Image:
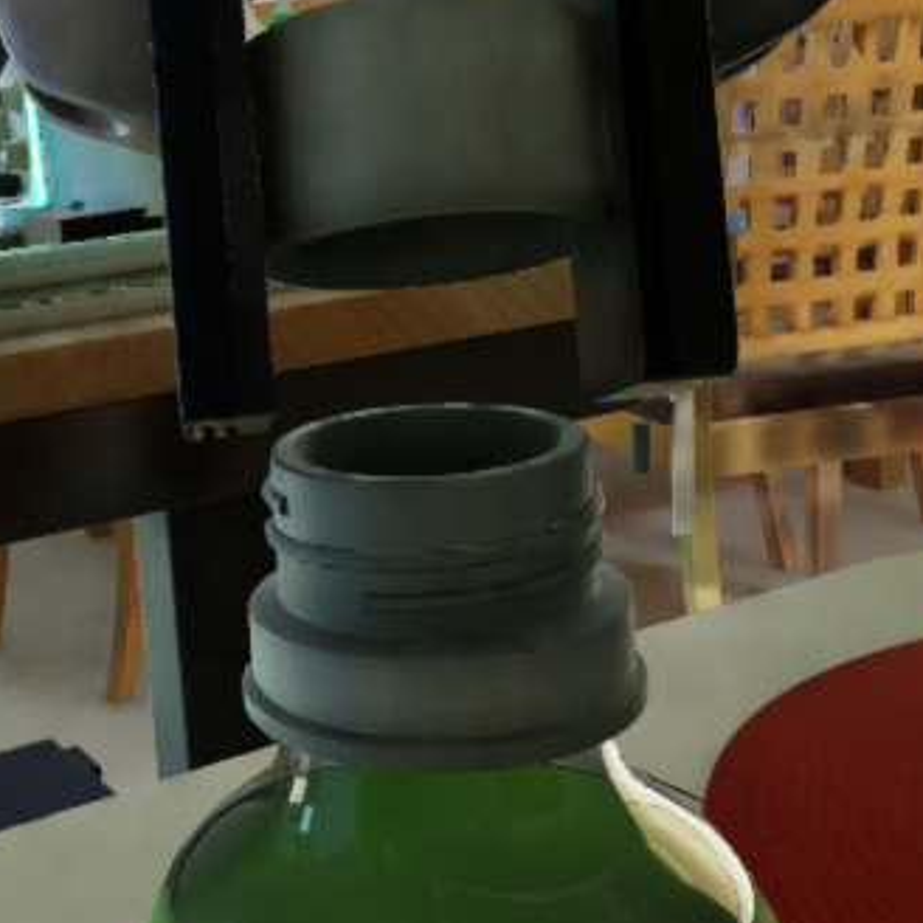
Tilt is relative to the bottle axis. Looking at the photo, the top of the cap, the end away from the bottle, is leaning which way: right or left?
left

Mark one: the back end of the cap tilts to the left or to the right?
left

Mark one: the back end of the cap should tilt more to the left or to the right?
right

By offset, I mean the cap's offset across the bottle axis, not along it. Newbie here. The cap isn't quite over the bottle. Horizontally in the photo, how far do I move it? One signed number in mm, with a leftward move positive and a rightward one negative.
+0.9 mm

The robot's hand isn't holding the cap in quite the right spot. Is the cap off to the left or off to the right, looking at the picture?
It's off to the right.

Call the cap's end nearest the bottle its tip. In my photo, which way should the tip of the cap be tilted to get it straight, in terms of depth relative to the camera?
Away from the camera

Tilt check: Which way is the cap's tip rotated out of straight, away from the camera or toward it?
The tip is rotated 21° toward the camera.
